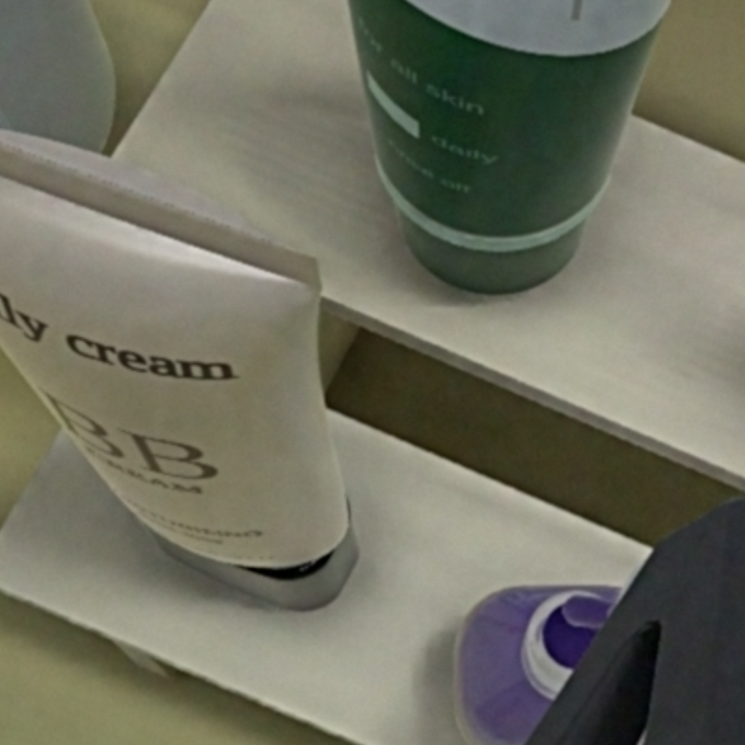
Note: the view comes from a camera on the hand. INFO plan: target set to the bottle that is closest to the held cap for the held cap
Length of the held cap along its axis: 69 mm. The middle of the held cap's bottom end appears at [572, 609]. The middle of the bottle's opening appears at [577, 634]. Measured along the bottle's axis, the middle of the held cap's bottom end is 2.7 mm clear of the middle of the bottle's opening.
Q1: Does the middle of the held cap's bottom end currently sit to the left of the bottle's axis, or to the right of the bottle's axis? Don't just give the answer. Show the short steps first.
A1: Lower end at [572, 609], bottle at [577, 634]
Gap along the axis ≈ 2.7 mm
Pushed straight in, it lands at [571, 613]
Its miss has a component of 6.9 px to the left
Scale that way ≈ 7.64 px/mm
Offset = 6.9 / 7.64 = 0.9 mm
So: left

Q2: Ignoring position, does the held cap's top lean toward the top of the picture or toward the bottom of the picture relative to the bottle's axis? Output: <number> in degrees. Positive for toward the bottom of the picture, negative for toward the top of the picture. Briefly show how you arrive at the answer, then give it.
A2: Lower end at [572, 609]
10 mm back along its center line: [608, 613]
If it were straight, that would be at [578, 591]
The difference has a component of 19.3 px toward the bottom of the picture
At about 7.94 px/mm, that's 19.3 / 7.94 = 2.4 mm
Its top leans asin(2.4 / 10) = 14° that way, so its lower end points toward the top of the picture
So: 14

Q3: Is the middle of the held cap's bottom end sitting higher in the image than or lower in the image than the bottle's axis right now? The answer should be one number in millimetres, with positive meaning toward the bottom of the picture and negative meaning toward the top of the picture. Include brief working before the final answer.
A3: Lower end at [572, 609], bottle at [577, 634]
Gap along the axis ≈ 2.7 mm
Pushed straight in, it lands at [571, 613]
Its miss has a component of 20.9 px toward the top of the picture
Scale that way ≈ 7.5 px/mm
Offset = 20.9 / 7.5 = 2.8 mm
So: -2.8

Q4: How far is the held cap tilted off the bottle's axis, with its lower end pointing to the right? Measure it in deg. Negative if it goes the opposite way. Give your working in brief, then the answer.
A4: Lower end at [572, 609]
10 mm back along its center line: [608, 613]
If it were straight, that would be at [578, 591]
The difference has a component of 31.2 px to the right
At about 8.1 px/mm, that's 31.2 / 8.1 = 3.9 mm
Its top leans asin(3.9 / 10) = 23° that way, so its lower end points to the left
So: -23
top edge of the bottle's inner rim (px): [578, 601]
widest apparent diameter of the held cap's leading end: 31 px
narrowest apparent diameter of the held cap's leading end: 27 px
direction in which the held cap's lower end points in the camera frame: [-0.50, 0.03, 0.87]
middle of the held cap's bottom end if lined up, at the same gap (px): [579, 630]
